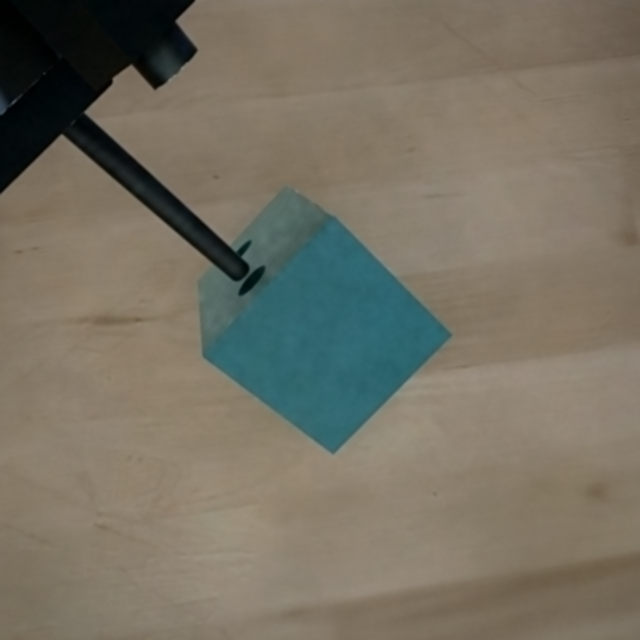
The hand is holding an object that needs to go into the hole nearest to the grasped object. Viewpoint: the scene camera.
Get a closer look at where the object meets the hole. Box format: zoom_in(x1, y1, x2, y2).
zoom_in(160, 150, 320, 310)
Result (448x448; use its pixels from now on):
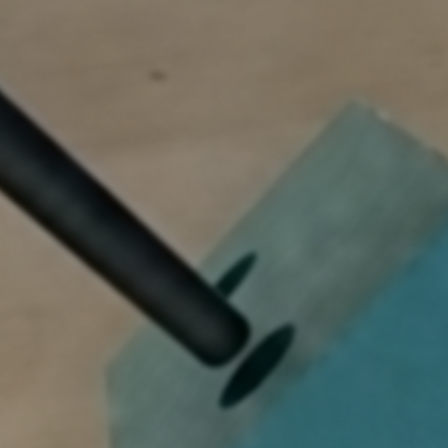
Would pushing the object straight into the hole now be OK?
Yes. It's lined up and straight, so slide it straight in.
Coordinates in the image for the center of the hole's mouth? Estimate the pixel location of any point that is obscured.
(256, 365)
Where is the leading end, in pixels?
(236, 352)
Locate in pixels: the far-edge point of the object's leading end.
(230, 346)
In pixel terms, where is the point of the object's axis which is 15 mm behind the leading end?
(121, 249)
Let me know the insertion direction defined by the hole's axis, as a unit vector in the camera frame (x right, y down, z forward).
[0.69, 0.61, 0.40]
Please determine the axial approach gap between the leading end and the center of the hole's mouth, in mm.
2.6
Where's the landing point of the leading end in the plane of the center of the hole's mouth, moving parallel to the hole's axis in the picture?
(256, 368)
